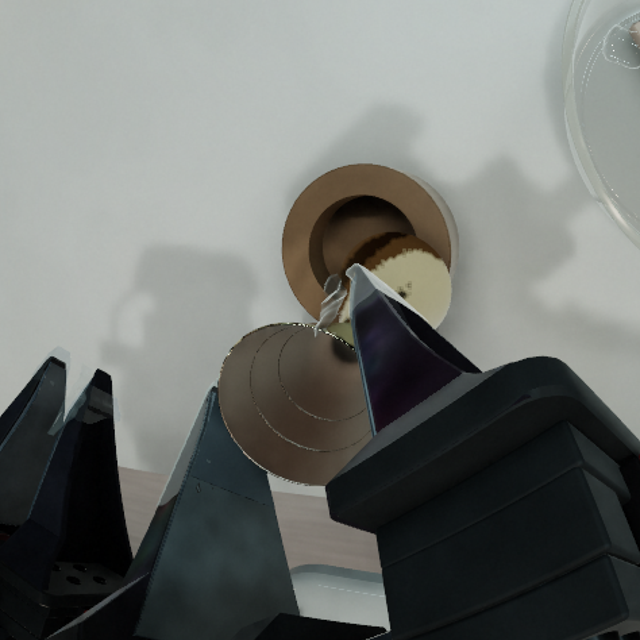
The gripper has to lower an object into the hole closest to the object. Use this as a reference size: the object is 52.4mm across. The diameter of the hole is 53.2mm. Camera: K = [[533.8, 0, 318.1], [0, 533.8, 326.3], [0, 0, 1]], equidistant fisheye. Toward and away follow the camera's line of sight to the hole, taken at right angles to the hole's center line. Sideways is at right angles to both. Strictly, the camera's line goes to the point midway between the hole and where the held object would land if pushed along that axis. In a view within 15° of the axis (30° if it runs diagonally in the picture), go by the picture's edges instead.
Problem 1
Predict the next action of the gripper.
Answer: Tilt the object's tail end 4° up in the image, pivoting on its leading end. Shift the object 21.5 mm up in the image and 5.9 mm away from the camera. Then guide it straight in.
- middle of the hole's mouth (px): (362, 252)
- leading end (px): (393, 289)
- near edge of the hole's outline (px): (412, 225)
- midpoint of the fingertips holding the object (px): (285, 351)
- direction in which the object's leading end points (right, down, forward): [0.31, -0.30, 0.90]
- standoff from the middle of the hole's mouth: 2.9 mm
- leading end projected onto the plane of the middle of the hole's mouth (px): (395, 288)
